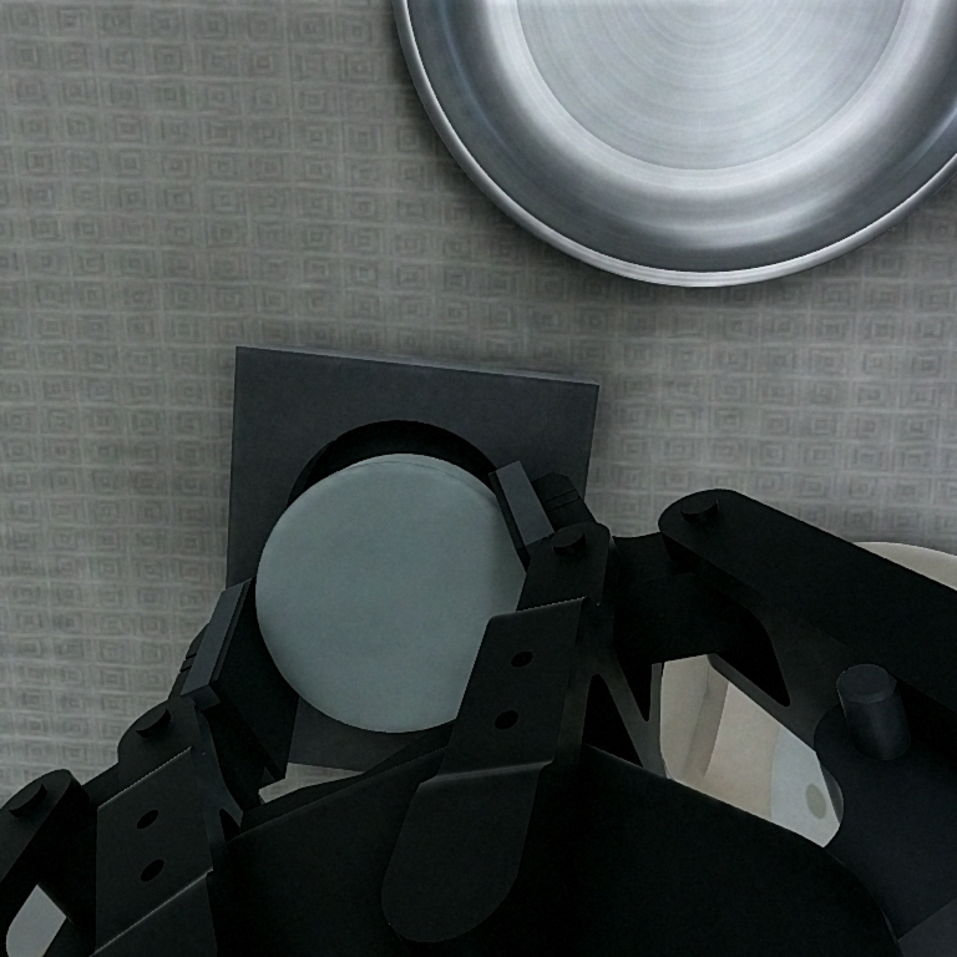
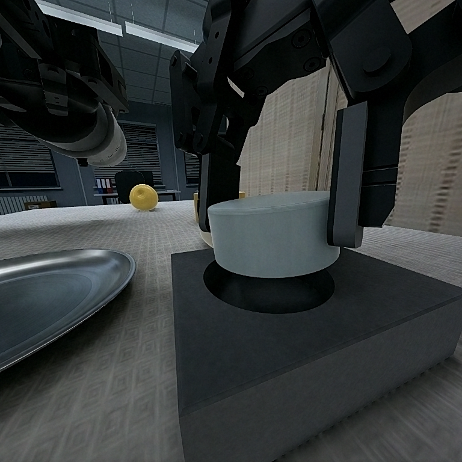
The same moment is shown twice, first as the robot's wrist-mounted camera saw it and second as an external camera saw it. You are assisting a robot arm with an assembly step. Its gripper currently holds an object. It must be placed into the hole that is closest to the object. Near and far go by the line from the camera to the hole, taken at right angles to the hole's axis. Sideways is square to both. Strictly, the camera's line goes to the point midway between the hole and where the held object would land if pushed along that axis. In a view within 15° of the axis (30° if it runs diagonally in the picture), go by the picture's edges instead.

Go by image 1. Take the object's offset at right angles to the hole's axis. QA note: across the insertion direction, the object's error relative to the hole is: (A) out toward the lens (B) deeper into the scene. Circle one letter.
B
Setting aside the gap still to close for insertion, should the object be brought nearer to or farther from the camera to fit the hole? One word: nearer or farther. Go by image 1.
nearer
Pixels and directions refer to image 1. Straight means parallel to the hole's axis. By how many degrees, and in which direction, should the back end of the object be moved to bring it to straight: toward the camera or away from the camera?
6°, away from the camera
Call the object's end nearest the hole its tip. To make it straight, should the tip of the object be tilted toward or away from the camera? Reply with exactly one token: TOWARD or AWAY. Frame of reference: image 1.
TOWARD
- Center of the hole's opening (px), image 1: (401, 539)
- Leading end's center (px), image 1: (404, 574)
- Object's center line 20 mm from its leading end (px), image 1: (393, 597)
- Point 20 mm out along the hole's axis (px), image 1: (386, 566)
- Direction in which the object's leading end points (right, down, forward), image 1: [0.01, -0.10, 1.00]
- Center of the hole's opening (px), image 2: (264, 271)
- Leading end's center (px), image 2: (272, 248)
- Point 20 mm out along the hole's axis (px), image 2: (265, 226)
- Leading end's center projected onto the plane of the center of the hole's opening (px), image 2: (271, 266)
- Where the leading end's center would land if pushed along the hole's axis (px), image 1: (410, 562)
